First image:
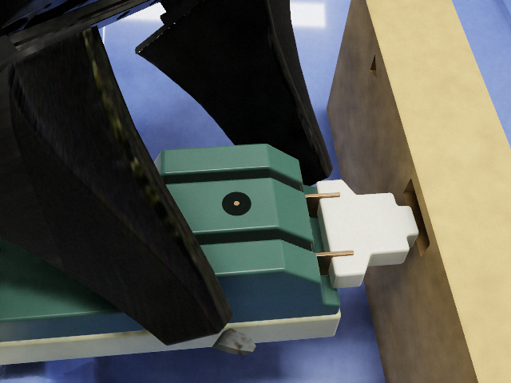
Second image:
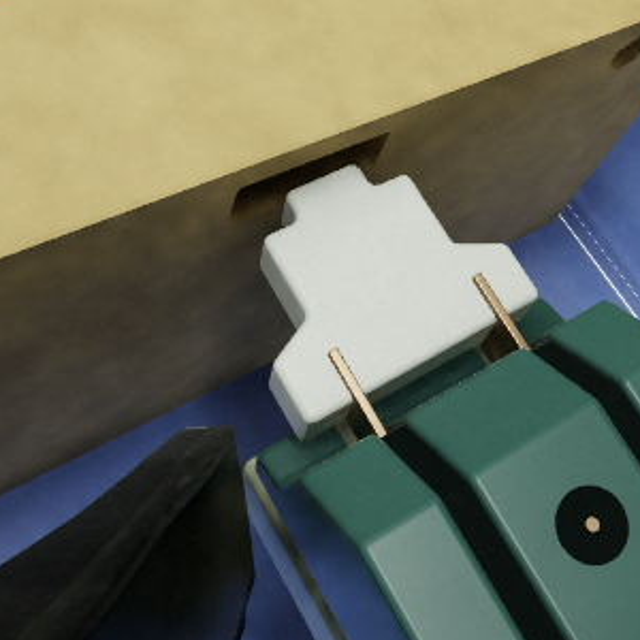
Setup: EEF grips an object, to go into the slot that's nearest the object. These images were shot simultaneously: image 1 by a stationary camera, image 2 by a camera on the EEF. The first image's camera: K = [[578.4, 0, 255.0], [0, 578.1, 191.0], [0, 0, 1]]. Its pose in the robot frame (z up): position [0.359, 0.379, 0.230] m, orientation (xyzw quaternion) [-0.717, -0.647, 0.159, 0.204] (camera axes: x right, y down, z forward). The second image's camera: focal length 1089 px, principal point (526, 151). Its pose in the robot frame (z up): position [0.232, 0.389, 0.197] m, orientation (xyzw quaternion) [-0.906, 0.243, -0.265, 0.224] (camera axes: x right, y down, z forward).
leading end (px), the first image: (412, 226)
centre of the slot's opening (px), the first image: (415, 217)
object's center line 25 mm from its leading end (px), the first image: (326, 232)
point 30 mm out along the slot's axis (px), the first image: (312, 226)
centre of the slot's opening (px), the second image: (310, 178)
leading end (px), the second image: (316, 190)
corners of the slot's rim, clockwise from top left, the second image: (238, 188), (391, 130), (372, 169), (225, 227)
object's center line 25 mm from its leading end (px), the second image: (421, 360)
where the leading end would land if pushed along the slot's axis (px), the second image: (314, 187)
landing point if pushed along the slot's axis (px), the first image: (414, 226)
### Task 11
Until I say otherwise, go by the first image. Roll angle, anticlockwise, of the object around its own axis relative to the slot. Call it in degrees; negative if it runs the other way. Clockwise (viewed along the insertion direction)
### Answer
7
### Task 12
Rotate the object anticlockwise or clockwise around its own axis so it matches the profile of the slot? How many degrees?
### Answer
7 degrees clockwise
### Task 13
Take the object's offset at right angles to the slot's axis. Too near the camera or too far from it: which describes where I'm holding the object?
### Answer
Too far from it.
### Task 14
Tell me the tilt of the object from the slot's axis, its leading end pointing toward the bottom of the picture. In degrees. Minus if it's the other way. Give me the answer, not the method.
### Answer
1
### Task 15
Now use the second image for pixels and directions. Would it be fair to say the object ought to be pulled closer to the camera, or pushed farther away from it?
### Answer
pulled
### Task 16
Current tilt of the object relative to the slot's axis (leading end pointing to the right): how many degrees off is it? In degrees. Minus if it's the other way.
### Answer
1
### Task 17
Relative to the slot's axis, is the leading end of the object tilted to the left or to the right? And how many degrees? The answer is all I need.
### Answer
1 degree right
